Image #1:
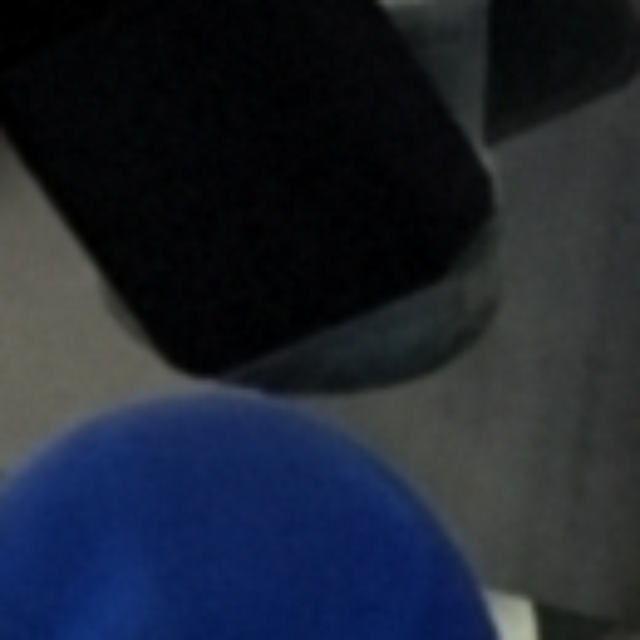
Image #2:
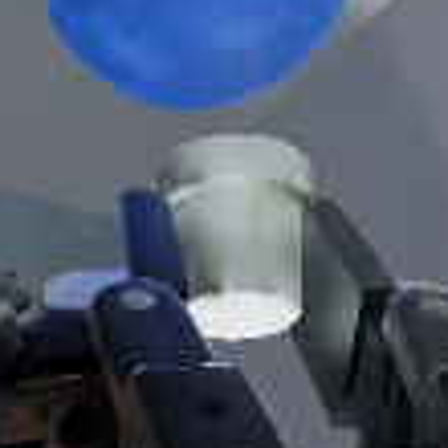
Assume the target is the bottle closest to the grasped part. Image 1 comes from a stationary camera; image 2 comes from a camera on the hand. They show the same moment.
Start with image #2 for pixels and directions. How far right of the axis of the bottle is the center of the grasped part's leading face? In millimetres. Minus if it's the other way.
1.6
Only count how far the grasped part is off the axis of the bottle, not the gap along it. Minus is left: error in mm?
1.6 mm
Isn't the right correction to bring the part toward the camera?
Yes
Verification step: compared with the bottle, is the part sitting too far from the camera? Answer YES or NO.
YES
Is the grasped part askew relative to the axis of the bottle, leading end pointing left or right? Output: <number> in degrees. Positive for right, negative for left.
1.0
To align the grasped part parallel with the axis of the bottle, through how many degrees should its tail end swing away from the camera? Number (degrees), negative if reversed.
-0.8
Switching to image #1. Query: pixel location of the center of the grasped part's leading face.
[299, 278]
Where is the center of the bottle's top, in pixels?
[226, 470]
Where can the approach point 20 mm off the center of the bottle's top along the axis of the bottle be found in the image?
[236, 211]
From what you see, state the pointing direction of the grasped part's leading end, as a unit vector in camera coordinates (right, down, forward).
[-0.09, 0.79, 0.60]
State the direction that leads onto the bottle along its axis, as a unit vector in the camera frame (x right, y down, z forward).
[-0.08, 0.80, 0.59]
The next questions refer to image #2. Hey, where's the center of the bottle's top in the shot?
[215, 85]
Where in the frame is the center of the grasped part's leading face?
[232, 173]
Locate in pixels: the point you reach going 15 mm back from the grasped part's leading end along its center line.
[236, 258]
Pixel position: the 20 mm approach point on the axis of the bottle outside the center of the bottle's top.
[223, 191]
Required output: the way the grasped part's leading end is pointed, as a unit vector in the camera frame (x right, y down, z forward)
[0.07, -0.89, 0.45]
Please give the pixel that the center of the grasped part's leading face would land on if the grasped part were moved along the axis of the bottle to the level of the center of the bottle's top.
[226, 97]
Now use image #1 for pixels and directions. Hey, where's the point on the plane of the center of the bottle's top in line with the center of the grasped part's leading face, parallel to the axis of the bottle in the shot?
[289, 466]
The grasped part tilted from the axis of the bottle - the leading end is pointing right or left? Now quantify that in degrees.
0.5 degrees left
